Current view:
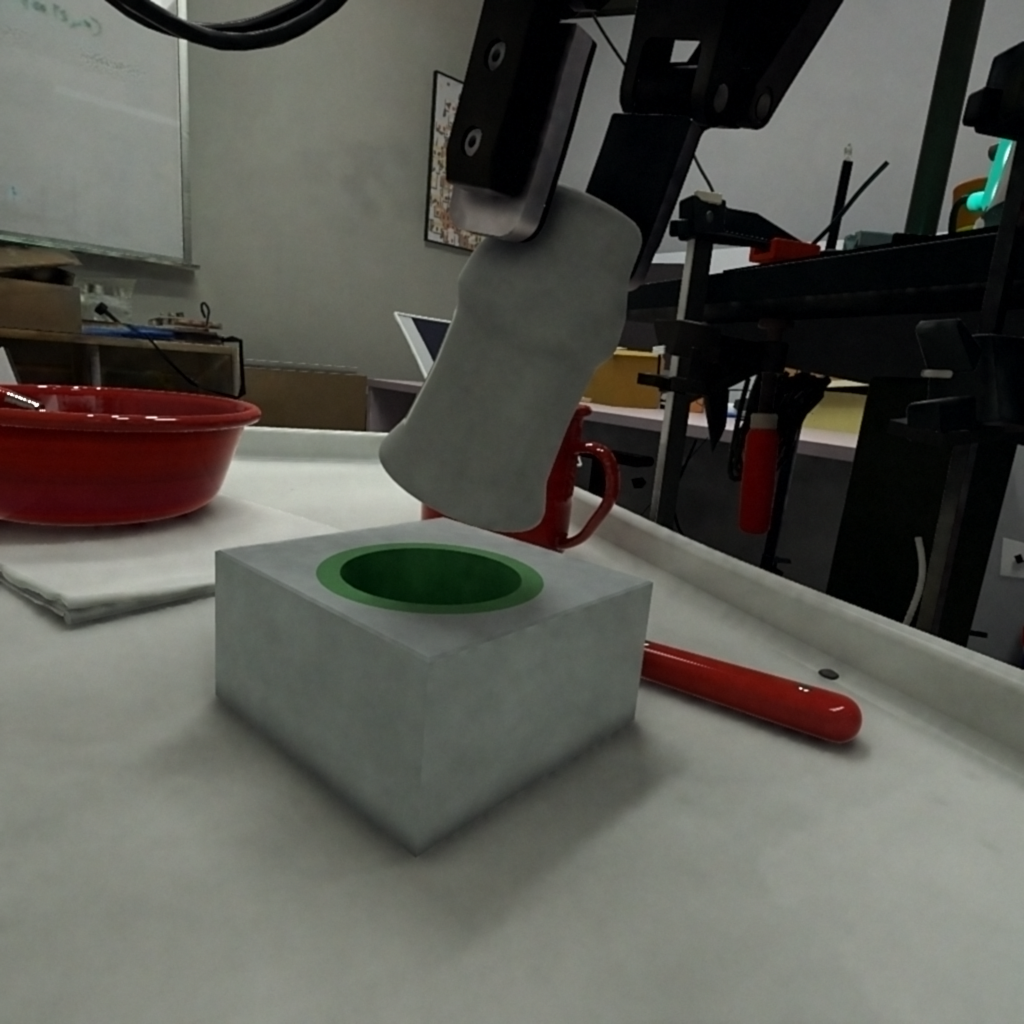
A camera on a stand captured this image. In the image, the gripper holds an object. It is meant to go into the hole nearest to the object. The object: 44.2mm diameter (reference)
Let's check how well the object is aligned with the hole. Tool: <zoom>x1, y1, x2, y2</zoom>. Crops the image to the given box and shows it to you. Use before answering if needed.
<zoom>30, 60, 630, 660</zoom>
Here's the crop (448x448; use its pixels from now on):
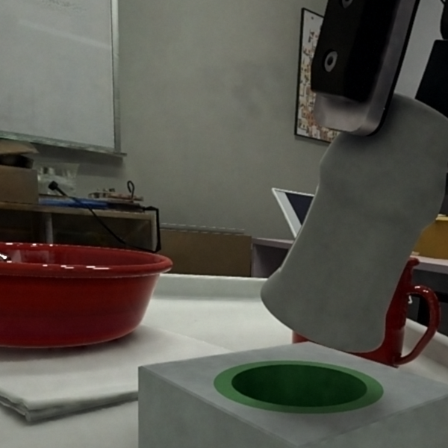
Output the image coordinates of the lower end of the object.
(322,316)
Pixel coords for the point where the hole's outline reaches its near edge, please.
(297,406)
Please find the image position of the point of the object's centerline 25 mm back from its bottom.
(352,250)
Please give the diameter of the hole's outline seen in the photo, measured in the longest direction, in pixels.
136
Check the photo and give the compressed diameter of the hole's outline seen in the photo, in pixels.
42
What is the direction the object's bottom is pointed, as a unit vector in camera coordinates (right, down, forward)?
[-0.41, 0.83, 0.38]
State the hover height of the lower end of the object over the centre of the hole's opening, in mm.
24.9
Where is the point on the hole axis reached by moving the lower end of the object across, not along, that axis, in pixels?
(305,313)
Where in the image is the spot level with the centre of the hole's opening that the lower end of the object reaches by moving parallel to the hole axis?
(316,386)
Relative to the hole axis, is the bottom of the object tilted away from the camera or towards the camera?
Away
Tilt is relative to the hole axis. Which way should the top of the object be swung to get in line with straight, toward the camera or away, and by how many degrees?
Away from the camera, 13°
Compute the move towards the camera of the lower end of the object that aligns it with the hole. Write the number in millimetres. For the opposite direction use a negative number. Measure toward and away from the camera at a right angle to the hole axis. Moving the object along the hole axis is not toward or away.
-2.9
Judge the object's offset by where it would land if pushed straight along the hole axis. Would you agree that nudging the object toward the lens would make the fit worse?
Yes
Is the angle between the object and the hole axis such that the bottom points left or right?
Left
